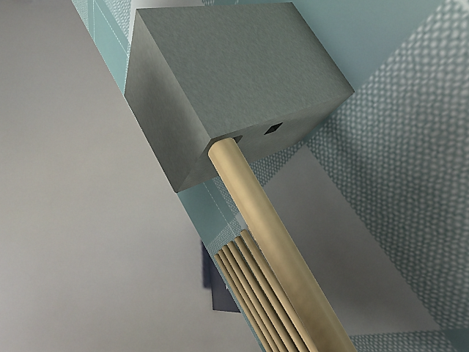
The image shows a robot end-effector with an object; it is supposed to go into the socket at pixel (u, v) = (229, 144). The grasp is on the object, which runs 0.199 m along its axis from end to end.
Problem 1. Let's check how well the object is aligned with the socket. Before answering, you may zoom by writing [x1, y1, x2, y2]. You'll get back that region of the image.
[130, 80, 330, 280]
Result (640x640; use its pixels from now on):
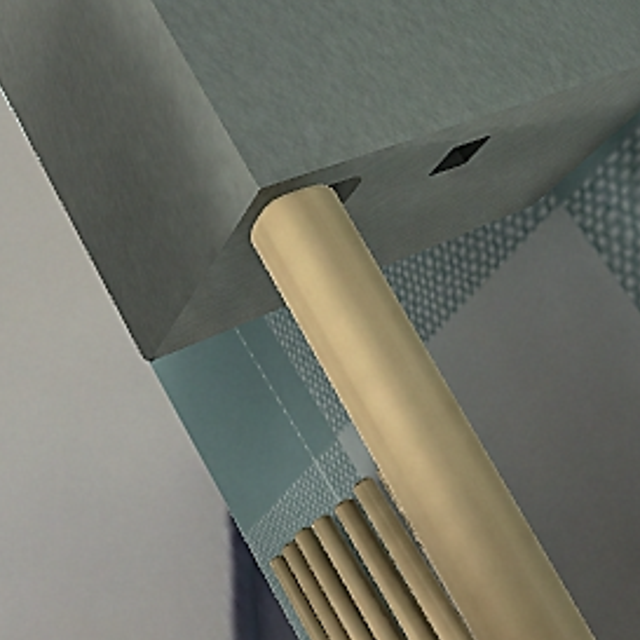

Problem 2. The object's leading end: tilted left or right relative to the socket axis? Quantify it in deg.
0 degrees

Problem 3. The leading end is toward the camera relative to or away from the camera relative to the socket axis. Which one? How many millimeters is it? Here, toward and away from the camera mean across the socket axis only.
toward, 7.8 mm

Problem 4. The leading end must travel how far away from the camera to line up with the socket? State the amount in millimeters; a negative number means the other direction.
7.8

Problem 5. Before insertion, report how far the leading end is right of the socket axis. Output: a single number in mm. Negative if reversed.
-2.1

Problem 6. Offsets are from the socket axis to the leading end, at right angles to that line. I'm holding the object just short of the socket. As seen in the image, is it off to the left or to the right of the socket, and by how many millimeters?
To the left, 2.1 mm

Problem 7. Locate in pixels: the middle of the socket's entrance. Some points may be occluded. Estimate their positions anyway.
(319, 205)

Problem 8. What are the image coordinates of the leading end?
(287, 207)

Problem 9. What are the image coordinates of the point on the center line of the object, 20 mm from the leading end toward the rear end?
(435, 466)

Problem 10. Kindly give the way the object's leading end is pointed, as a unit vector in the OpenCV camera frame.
[-0.48, -0.85, 0.20]

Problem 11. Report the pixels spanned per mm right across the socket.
13.1

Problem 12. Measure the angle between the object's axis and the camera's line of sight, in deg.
72 degrees

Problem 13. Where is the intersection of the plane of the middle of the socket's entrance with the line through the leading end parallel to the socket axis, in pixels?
(277, 191)

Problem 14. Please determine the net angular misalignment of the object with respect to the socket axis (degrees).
1 degree
